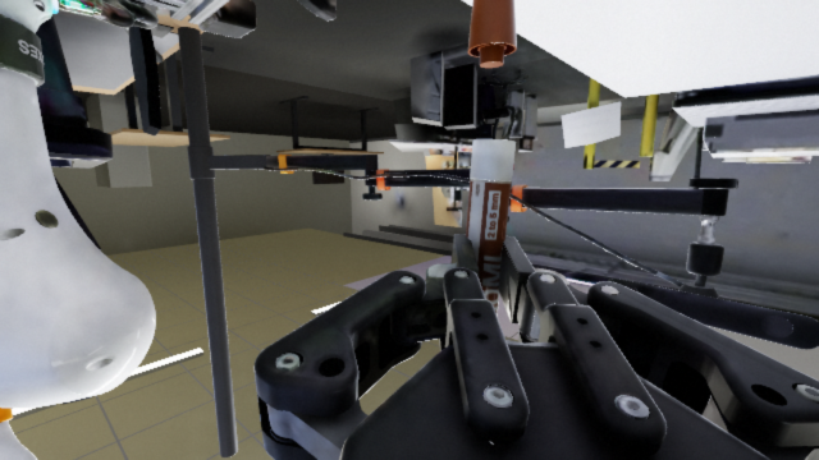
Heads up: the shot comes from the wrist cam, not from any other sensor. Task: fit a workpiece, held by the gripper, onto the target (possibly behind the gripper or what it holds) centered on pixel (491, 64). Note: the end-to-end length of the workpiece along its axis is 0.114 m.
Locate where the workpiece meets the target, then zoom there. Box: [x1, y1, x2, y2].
[380, 30, 600, 250]
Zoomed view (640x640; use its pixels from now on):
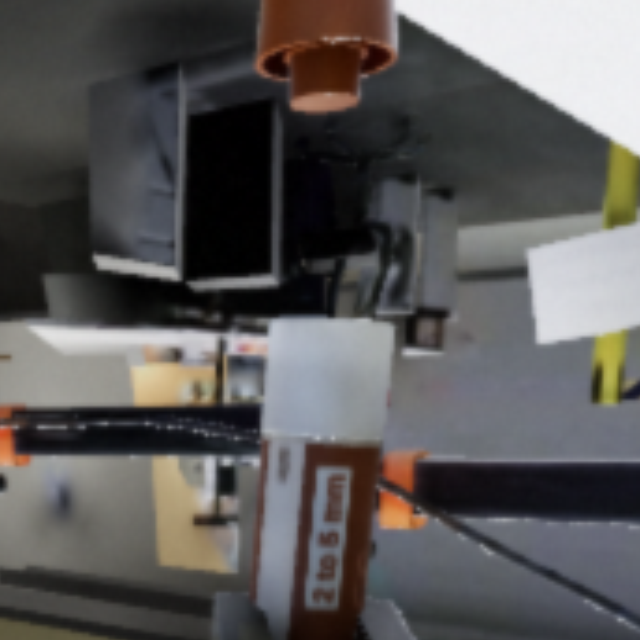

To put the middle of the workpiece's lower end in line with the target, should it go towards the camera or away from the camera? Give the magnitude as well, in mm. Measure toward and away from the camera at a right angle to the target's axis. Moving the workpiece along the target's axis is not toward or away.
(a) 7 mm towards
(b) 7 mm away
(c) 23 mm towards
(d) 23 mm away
a

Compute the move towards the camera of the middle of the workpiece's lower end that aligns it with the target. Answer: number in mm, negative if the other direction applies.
7

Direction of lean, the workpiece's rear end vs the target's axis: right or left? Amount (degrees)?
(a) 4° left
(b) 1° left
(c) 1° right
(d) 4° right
a

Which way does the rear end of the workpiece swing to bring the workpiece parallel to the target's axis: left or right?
Right

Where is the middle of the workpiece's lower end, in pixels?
(332,321)

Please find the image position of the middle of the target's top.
(324,102)

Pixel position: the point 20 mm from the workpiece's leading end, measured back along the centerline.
(319,458)

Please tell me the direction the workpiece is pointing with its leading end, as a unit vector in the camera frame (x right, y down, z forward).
[0.05, -0.98, -0.19]

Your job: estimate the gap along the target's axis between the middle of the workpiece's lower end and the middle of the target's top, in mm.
28

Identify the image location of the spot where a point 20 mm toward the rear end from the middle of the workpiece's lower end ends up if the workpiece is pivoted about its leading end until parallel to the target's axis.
(328,458)

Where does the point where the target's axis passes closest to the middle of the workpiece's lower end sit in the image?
(318,317)
